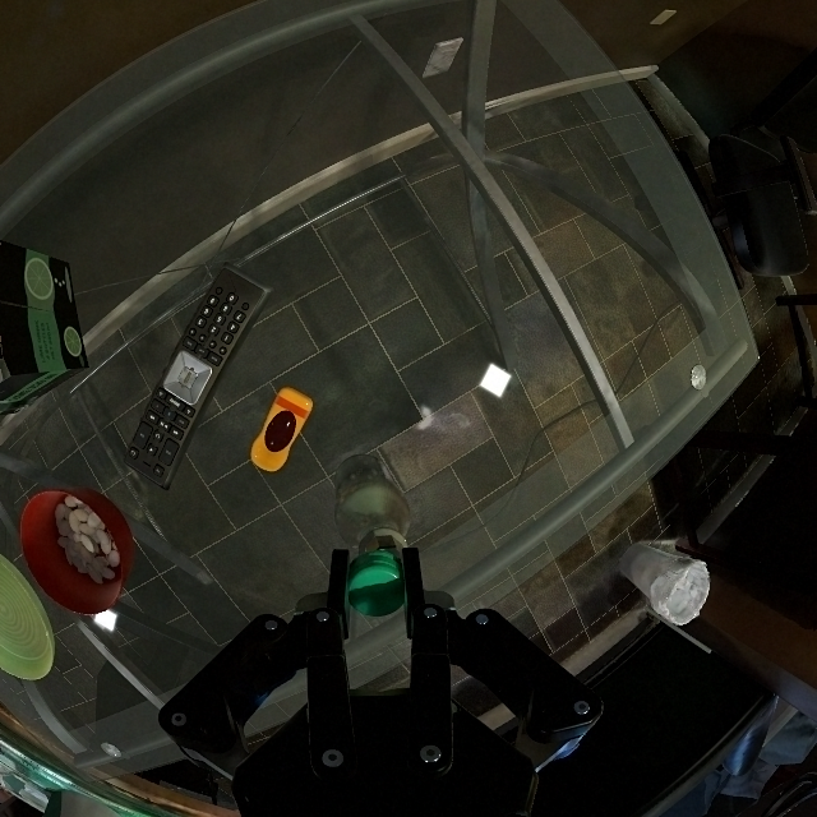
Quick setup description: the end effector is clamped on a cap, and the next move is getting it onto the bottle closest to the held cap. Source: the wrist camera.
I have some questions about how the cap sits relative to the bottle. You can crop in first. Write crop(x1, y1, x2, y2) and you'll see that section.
crop(300, 500, 430, 630)
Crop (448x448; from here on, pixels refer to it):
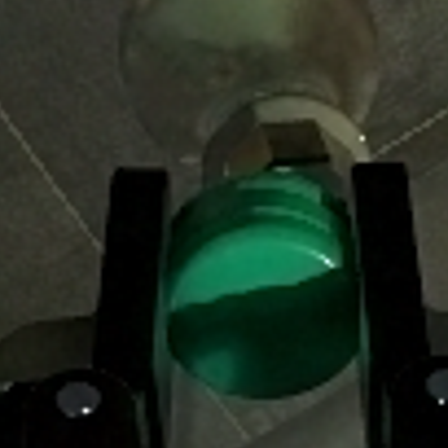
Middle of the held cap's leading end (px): (262, 254)
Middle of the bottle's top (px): (302, 217)
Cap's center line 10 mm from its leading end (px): (264, 293)
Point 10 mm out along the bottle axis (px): (312, 249)
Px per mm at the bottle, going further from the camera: 6.1
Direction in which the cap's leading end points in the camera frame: [-0.09, -0.12, 0.99]
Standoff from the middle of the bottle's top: 16.1 mm
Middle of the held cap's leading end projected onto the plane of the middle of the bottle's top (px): (248, 202)
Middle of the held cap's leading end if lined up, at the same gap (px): (320, 269)
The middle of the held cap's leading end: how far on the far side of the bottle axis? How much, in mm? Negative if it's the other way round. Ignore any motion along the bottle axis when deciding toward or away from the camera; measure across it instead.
-4.8
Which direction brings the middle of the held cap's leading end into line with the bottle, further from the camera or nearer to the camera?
Further
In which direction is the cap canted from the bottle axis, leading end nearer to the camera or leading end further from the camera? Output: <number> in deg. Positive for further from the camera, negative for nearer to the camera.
-1
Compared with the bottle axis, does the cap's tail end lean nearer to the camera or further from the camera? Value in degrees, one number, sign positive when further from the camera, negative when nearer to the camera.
1
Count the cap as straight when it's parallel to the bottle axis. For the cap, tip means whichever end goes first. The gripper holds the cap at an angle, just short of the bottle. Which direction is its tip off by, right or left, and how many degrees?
Right, 6 degrees
